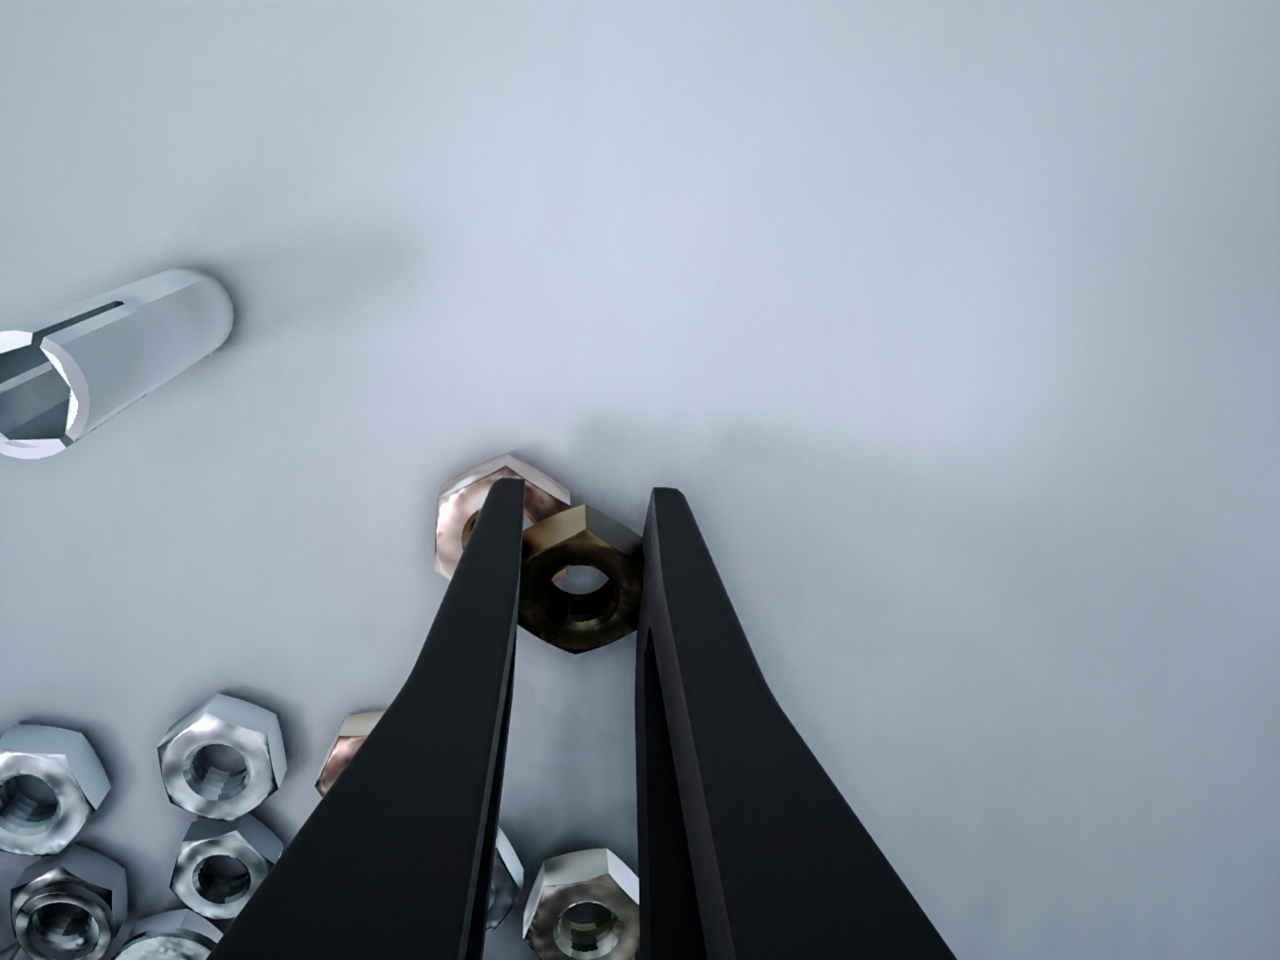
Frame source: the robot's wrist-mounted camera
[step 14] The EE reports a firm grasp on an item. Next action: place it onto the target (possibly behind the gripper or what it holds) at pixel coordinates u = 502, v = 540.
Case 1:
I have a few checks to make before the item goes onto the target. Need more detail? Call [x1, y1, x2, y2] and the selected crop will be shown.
[340, 320, 790, 770]
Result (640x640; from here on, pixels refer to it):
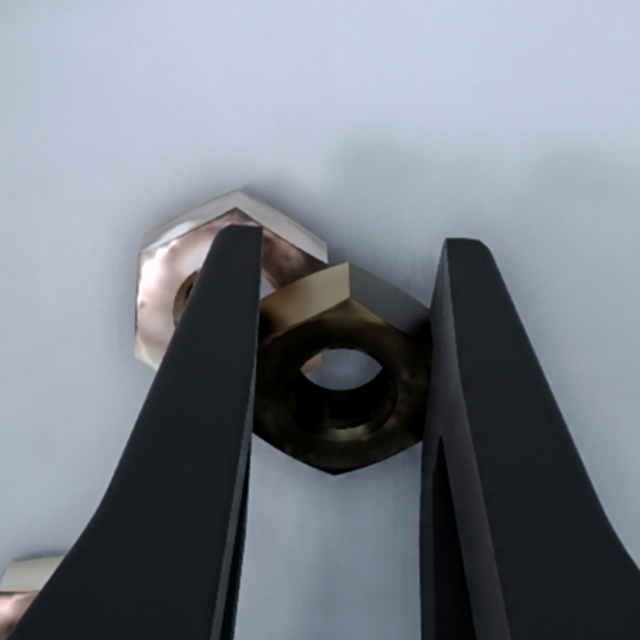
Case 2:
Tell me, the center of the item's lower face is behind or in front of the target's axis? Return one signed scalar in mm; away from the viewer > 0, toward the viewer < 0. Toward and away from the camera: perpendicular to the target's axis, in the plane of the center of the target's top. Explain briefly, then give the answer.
Leading end at (340, 346), target at (230, 314)
Gap along the axis ≈ 2.5 mm
Pushed straight on, it lands at (339, 336)
Its miss has a component of 23.3 px away from the viewer
Scale that way ≈ 11.18 px/mm
Offset = 23.3 / 11.18 = 2.1 mm
=> 2.1
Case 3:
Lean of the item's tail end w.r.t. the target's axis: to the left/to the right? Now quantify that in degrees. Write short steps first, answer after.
Leading end at (340, 346)
10 mm back along its center line: (342, 414)
If it were straight, that would be at (345, 391)
The difference has a component of 2.7 px to the left
At about 12.82 px/mm, that's 2.7 / 12.82 = 0.2 mm
Its tail end leans asin(0.2 / 10) = 1° that way, so its leading end points to the right
=> left, 1°
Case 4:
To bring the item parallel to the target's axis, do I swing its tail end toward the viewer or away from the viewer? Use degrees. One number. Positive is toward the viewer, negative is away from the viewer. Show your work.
Leading end at (340, 346)
10 mm back along its center line: (342, 414)
If it were straight, that would be at (345, 391)
The difference has a component of 23.8 px away from the viewer
At about 11.94 px/mm, that's 23.8 / 11.94 = 2.0 mm
Its tail end leans asin(2.0 / 10) = 12° that way, so its leading end points toward the viewer
=> 12
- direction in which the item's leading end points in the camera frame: [-0.05, -0.46, 0.88]
